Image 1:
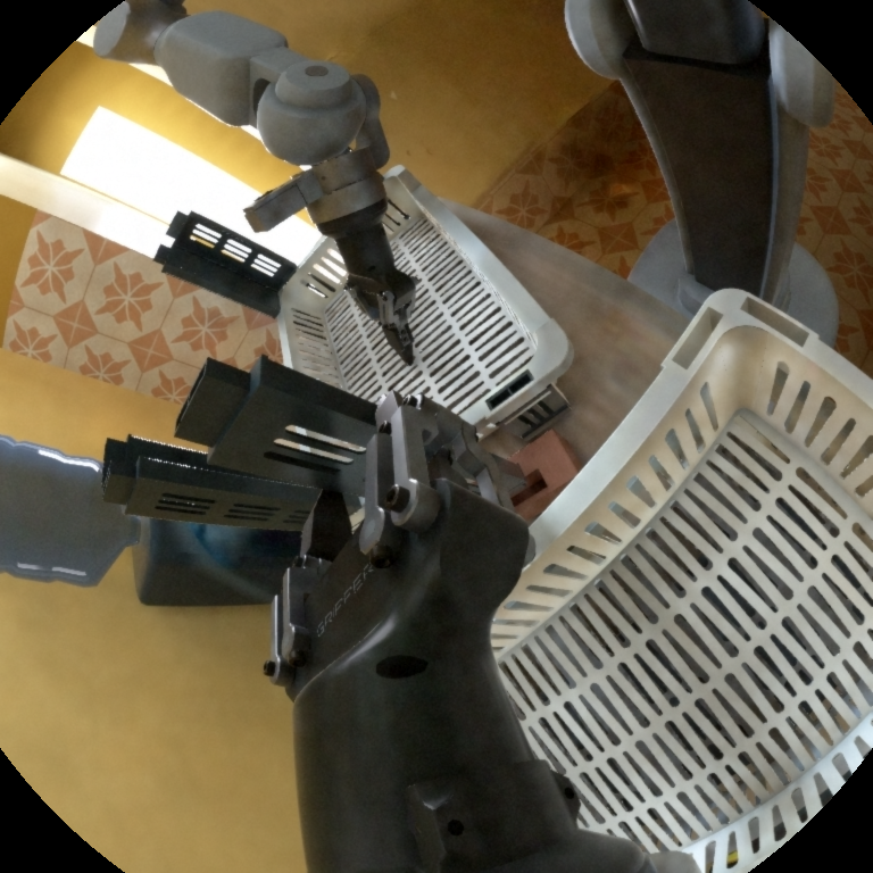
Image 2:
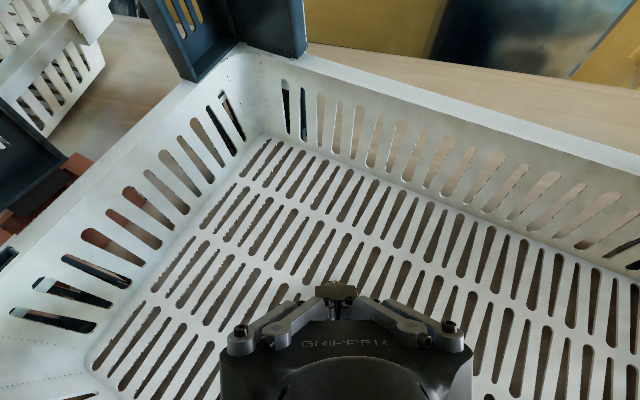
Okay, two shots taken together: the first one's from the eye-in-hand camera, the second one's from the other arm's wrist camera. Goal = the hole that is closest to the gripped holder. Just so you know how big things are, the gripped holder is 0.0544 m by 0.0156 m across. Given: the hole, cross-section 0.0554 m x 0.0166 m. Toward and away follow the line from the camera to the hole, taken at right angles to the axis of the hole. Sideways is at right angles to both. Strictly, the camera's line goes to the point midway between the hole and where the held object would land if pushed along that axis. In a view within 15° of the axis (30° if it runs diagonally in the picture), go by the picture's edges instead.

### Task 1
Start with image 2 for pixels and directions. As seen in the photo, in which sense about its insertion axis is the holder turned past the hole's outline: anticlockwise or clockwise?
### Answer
clockwise

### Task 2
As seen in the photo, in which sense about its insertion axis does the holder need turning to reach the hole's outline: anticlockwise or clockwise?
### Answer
anticlockwise

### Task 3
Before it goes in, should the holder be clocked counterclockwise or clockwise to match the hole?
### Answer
counterclockwise

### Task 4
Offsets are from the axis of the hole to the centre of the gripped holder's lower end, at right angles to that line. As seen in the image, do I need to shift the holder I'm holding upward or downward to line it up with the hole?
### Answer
downward

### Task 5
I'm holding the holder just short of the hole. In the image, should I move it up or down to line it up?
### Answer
down

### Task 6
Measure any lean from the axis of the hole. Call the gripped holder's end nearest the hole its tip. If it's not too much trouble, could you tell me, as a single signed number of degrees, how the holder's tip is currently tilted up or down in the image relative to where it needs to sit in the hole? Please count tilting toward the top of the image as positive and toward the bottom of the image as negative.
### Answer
-2°

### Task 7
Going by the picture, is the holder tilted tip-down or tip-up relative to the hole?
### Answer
tip-down

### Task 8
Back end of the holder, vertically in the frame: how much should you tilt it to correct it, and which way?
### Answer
2°, down

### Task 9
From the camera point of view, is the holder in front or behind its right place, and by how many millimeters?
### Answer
In front, 4.1 mm

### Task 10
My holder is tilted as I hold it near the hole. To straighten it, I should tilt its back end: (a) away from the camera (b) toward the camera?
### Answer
a

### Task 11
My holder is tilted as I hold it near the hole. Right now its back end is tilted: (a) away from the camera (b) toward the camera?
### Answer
b

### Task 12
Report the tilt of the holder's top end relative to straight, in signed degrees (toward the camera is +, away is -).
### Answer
+4°
